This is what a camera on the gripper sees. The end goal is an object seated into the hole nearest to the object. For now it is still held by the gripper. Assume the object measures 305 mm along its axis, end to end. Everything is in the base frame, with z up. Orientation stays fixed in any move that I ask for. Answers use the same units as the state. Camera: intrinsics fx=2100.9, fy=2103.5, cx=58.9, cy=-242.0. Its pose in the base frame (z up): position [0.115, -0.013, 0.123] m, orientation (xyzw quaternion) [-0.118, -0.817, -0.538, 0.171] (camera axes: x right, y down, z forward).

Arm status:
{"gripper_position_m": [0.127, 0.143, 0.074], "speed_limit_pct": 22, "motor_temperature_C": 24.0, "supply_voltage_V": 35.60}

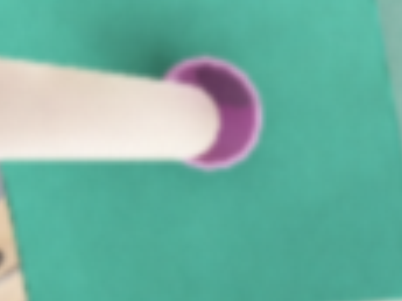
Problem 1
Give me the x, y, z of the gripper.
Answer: [0.127, 0.143, 0.074]

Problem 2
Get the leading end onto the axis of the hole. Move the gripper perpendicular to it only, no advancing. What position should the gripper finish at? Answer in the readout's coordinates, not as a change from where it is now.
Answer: [0.125, 0.142, 0.075]

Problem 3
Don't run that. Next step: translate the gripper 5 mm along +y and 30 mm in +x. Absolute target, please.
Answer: [0.157, 0.148, 0.074]
